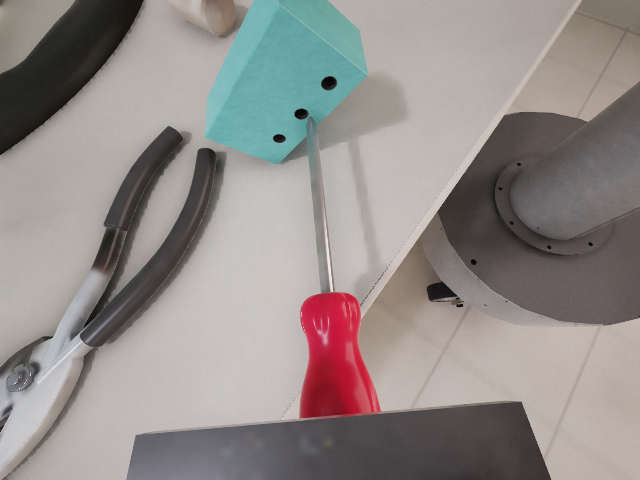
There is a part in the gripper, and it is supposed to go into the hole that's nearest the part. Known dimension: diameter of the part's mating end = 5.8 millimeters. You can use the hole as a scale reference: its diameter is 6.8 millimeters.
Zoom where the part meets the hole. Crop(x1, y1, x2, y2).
crop(250, 70, 350, 170)
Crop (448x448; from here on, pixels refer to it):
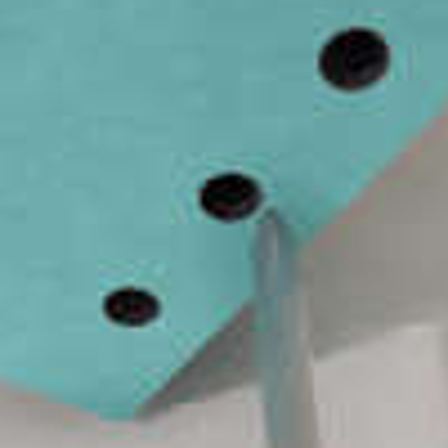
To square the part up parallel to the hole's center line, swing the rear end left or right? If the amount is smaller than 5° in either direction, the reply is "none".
none
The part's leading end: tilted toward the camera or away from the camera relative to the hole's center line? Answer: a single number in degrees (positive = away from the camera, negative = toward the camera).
1
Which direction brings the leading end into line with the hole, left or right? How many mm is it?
4.4 mm left
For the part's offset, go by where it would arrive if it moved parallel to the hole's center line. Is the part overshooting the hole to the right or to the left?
right
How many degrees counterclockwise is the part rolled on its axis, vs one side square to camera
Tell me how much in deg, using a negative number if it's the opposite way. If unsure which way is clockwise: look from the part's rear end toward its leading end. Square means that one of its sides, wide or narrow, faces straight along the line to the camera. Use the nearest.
-27
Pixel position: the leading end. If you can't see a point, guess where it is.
(269, 210)
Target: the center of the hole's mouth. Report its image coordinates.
(230, 197)
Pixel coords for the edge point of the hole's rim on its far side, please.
(232, 220)
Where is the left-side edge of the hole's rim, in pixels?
(201, 200)
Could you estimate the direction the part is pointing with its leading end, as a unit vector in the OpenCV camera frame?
[-0.09, -0.93, 0.35]
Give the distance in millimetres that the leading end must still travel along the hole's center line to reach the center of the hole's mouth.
2.4 mm
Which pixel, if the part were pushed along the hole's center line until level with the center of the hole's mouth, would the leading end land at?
(268, 194)
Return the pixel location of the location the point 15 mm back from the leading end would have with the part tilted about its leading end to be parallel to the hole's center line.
(279, 316)
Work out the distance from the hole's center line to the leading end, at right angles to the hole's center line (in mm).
4.4
